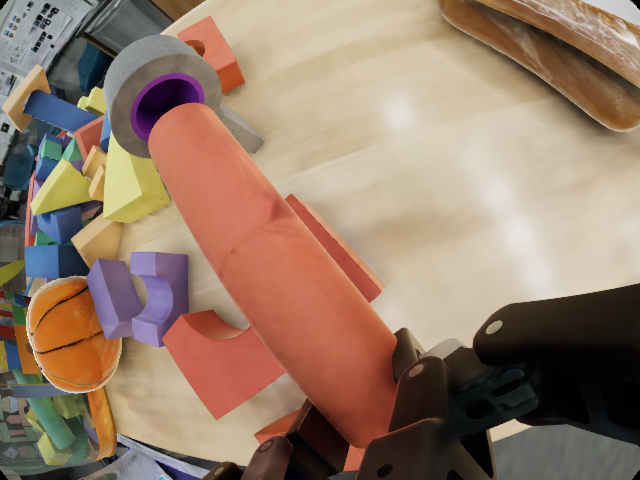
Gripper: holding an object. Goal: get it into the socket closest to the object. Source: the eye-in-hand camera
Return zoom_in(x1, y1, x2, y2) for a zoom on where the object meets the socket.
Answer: zoom_in(20, 0, 400, 380)
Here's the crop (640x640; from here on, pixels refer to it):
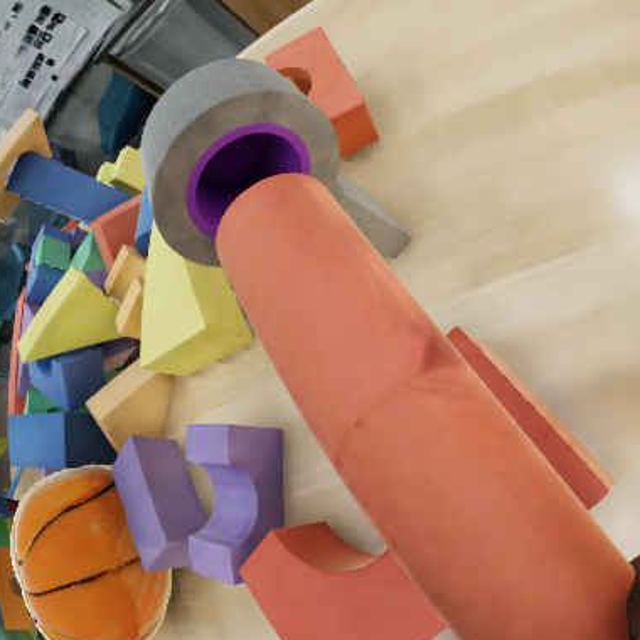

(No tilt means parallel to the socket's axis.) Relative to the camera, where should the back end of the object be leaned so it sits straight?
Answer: Toward the camera

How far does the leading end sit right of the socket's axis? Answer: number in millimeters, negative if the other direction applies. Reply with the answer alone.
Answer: -0.4

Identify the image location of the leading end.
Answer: (274, 227)

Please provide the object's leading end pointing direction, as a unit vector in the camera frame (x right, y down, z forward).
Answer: [-0.61, -0.76, 0.21]

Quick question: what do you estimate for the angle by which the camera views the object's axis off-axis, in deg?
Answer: 42.8 deg

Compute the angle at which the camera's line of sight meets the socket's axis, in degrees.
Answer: 33.3 deg

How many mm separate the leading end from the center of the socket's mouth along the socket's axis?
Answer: 27.6 mm

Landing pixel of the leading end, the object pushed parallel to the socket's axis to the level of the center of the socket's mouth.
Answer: (248, 185)

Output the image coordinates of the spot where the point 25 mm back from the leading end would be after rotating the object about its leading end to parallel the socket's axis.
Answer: (306, 276)

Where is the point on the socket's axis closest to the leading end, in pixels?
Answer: (275, 227)
